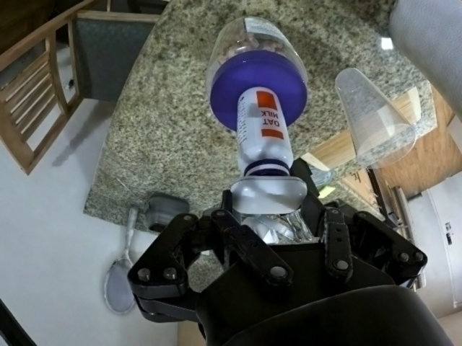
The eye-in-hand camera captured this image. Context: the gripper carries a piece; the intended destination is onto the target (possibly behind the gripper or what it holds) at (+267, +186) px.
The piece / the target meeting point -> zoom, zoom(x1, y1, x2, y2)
zoom(230, 130, 330, 230)
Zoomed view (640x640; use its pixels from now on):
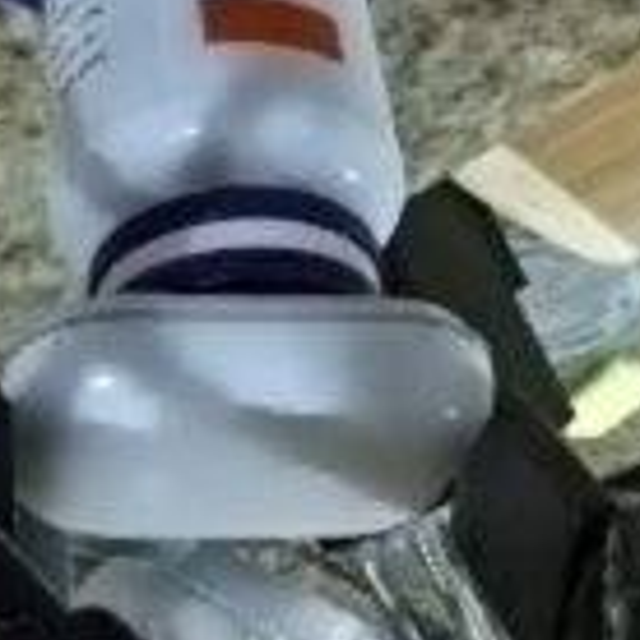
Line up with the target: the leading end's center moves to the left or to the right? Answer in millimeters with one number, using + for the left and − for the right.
0
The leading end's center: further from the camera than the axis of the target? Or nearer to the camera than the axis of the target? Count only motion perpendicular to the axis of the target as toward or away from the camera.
nearer
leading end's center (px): (237, 360)
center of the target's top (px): (240, 360)
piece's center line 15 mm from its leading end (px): (244, 466)
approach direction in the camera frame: [0.00, -0.84, 0.54]
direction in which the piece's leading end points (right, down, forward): [0.02, -0.83, 0.55]
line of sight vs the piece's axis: 60 degrees
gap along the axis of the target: 1 mm
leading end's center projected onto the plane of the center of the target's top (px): (236, 351)
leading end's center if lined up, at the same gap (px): (241, 369)
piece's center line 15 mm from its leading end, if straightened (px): (246, 467)
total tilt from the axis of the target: 1 degree
